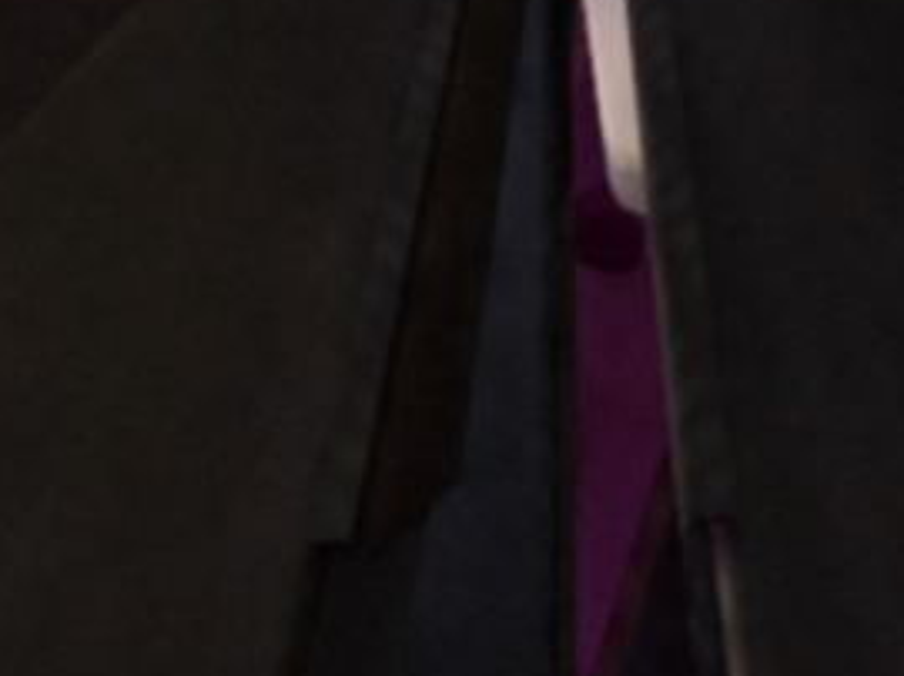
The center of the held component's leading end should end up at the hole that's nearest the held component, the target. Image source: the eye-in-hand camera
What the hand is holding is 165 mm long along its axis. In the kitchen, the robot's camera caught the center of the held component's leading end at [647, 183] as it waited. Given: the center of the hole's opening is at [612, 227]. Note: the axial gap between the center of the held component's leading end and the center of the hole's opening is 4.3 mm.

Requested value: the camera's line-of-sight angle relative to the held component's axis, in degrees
22°
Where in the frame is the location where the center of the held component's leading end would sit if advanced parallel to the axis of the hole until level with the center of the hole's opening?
[647, 203]
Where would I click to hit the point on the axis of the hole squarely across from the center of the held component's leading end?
[611, 207]
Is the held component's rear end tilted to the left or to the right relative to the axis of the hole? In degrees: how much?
Hard to tell from this view: probably between 23° left and 9° right. I'd look again from closer, or from another side.
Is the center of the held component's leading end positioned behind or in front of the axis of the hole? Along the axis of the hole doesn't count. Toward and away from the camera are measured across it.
behind
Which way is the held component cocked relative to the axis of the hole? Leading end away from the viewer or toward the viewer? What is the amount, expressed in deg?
Can't tell exactly from this view: probably between 11° toward and 20° away. A closer look or another angle would help.
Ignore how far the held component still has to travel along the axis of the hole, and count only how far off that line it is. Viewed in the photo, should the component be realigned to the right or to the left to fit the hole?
Left
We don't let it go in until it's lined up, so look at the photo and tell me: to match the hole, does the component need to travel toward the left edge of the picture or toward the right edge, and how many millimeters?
Toward the left edge, 2.8 mm
